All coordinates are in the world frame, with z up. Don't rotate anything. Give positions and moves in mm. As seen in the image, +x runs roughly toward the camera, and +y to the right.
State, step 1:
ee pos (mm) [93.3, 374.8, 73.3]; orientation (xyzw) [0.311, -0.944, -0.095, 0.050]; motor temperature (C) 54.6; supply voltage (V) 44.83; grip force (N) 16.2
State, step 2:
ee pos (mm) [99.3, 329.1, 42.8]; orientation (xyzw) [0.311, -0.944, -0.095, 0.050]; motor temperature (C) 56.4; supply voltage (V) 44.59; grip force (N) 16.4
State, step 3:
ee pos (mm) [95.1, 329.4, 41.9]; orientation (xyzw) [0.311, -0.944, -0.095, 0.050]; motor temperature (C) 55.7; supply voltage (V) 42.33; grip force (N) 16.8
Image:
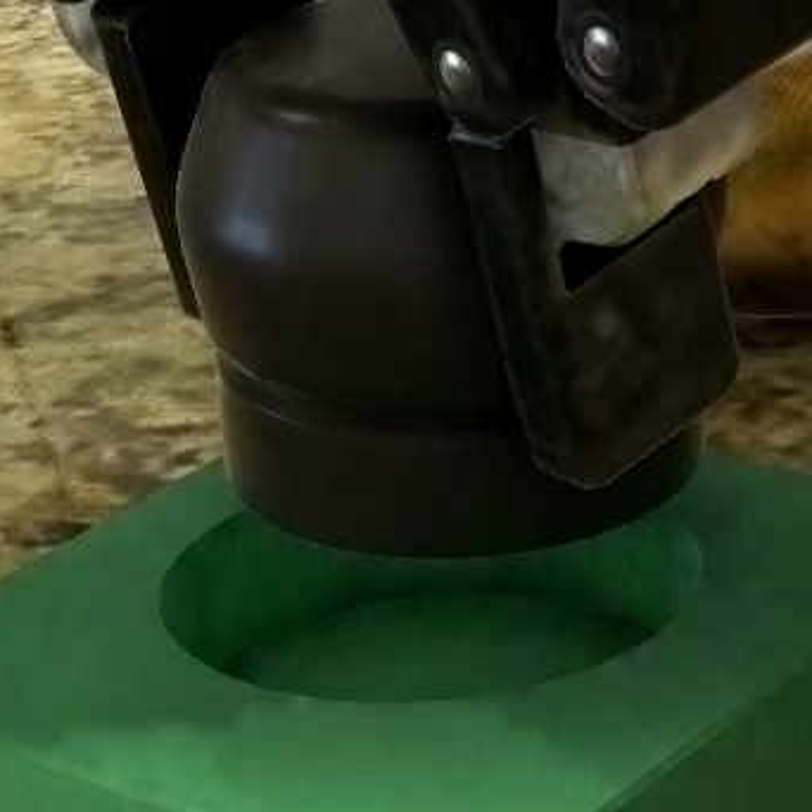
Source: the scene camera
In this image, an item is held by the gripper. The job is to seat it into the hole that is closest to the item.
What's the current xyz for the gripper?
[95.1, 329.4, 41.9]
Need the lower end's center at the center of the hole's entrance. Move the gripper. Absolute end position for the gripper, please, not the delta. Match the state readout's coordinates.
[102.1, 324.6, 32.8]
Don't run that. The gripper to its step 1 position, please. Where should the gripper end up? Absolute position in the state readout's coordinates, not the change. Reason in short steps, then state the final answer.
Now at [95.1, 329.4, 41.9]
Move by [-1.8, 45.4, 31.4]
x: 95.1 - 1.8 = 93.3
y: 329.4 + 45.4 = 374.8
z: 41.9 + 31.4 = 73.3
Answer: [93.3, 374.8, 73.3]
